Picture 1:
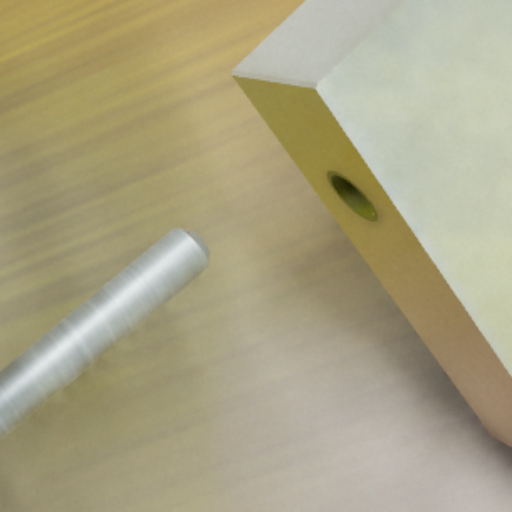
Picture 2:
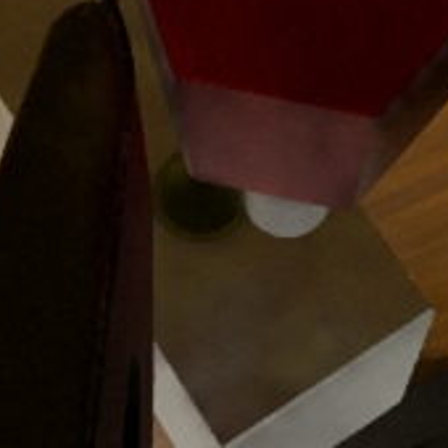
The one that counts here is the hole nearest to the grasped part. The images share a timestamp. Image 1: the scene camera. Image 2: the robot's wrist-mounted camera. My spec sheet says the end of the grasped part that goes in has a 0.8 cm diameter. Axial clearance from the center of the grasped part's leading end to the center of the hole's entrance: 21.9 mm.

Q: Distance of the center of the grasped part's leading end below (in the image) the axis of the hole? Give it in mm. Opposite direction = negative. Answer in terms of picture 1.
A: -10.7
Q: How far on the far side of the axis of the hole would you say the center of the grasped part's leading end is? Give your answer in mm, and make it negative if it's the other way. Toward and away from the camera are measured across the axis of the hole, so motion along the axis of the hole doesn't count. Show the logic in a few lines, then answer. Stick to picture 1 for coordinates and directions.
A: Picture 1: leading end at (198, 242), hole at (352, 196)
Picture 2: leading end at (286, 196), hole at (201, 193)
Let g be the gap along the axis, d the offset away from picture 1's camera, and s the offset downward in picture 1
s ≈ -10.7 mm
In picture 1 it looks 20.1 mm out along the axis: 0.96 g + 0.28 d + 0.01 s = 20.1
In picture 2 it looks -0.6 mm out along the axis: 0.32 g + 0.81 d + 0.49 s = -0.6
Solving: g = 21.9 mm, d = -2.9 mm
So: -2.9
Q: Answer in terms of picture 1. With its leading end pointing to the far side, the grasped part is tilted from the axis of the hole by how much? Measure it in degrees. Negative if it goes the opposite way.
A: 8
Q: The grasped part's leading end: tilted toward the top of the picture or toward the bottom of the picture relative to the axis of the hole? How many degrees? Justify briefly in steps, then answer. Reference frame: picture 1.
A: Leading end at (198, 242)
30 mm back along its center line: (45, 367)
If it were straight, that would be at (53, 377)
The difference has a component of 11.5 px toward the top of the picture
At about 6.63 px/mm, that's 11.5 / 6.63 = 1.7 mm
Its back end leans asin(1.7 / 30) = 3° that way, so its leading end points toward the bottom of the picture
So: 3 deg down
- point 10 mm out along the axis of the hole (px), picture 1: (303, 241)
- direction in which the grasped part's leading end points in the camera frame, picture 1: [0.77, -0.63, 0.08]
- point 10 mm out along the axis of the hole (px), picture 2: (200, 160)
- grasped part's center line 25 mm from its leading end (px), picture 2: (292, 140)
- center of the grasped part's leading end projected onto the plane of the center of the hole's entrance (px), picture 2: (280, 265)
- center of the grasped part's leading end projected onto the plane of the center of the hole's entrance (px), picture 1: (306, 141)
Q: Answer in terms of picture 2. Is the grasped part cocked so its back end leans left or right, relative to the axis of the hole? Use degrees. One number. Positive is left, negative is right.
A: 1
